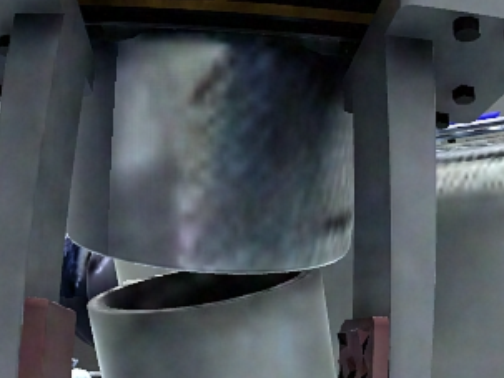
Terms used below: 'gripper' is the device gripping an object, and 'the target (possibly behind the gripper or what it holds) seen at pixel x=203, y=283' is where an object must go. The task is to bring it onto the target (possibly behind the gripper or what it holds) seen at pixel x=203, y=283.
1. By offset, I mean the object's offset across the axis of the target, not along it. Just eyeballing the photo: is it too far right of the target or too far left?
It's too far right.
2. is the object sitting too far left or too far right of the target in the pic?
too far right
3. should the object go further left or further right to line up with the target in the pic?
further left
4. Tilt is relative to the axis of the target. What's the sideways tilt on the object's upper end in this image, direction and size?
Right, 12.8°
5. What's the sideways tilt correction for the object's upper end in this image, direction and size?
Left, 12.8°
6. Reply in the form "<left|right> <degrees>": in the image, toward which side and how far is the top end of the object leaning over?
right 12.8
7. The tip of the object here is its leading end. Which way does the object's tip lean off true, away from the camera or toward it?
Away
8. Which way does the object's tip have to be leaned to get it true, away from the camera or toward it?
Toward
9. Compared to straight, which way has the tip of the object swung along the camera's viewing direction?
Away from the camera
